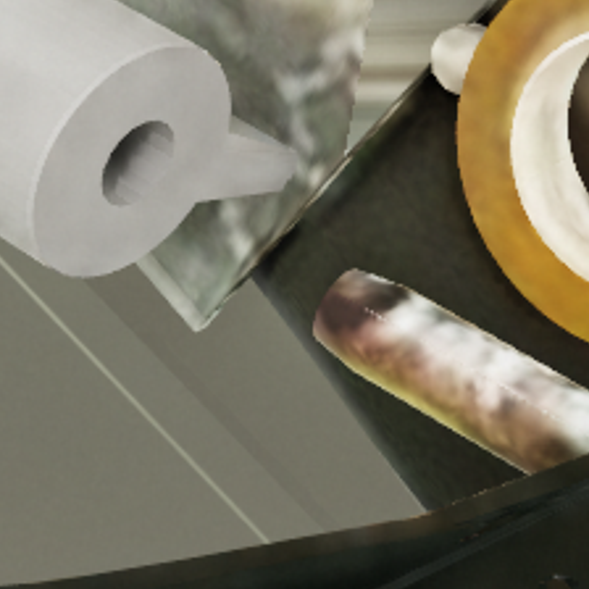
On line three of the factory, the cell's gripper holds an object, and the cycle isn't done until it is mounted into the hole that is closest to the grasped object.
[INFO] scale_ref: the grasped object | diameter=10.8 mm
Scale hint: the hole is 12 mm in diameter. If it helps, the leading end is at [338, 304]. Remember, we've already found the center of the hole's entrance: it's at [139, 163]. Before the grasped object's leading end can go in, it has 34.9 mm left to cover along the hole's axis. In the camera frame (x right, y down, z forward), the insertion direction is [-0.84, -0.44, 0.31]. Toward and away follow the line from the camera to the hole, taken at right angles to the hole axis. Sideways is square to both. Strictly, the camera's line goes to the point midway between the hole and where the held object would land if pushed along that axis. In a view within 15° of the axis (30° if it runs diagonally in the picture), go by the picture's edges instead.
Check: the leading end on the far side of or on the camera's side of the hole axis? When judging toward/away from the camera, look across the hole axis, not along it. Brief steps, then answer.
Leading end at [338, 304], hole at [139, 163]
Gap along the axis ≈ 34.9 mm
Pushed straight in, it lands at [113, 166]
Its miss has a component of 19.6 px towards the camera
Scale that way ≈ 4.87 px/mm
Offset = 19.6 / 4.87 = 4.0 mm
Answer: Camera's side
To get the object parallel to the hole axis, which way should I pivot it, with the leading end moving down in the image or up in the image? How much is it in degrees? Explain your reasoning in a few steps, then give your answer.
Leading end at [338, 304]
20 mm back along its center line: [485, 390]
If it were straight, that would be at [484, 393]
The difference has a component of 3.7 px up in the image
At about 9.48 px/mm, that's 3.7 / 9.48 = 0.4 mm
Its tail end leans asin(0.4 / 20) = 1° that way, so its leading end points down in the image
Answer: 1° up
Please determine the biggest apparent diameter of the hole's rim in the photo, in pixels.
97
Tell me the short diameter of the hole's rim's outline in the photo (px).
56
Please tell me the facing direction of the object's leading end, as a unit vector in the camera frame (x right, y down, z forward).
[-0.85, -0.42, 0.31]
